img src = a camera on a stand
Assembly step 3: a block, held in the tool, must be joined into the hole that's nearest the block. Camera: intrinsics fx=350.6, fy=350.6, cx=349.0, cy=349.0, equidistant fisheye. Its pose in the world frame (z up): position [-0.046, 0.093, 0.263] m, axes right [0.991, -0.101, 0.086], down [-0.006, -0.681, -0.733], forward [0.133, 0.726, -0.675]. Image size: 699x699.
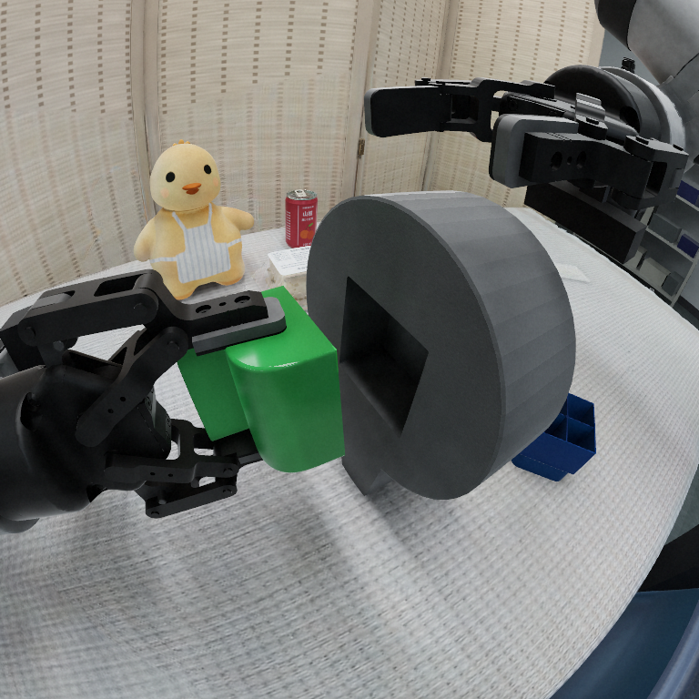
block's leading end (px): [312, 368]
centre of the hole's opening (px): [374, 359]
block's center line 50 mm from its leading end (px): [211, 403]
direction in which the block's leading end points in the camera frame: [0.89, -0.30, 0.35]
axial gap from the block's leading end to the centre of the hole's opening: 0.0337 m
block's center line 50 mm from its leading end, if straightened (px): [212, 404]
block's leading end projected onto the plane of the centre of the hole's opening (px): [370, 347]
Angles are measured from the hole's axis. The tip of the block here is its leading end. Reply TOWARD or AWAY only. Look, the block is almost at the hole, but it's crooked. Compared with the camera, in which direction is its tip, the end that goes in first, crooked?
TOWARD
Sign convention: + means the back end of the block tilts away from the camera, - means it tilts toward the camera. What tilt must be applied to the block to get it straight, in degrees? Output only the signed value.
-5
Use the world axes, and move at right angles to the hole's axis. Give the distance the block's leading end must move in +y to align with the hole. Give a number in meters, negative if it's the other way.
-0.0040
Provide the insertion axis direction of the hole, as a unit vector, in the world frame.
[0.90, 0.43, 0.00]
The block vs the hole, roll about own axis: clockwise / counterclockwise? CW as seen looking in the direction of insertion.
counterclockwise
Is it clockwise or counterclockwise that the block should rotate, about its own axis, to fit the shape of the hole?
clockwise
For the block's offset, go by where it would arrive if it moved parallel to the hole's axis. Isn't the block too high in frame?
Yes
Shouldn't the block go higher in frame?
No
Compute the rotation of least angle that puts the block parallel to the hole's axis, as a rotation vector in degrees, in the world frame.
[-1, 3, 4]
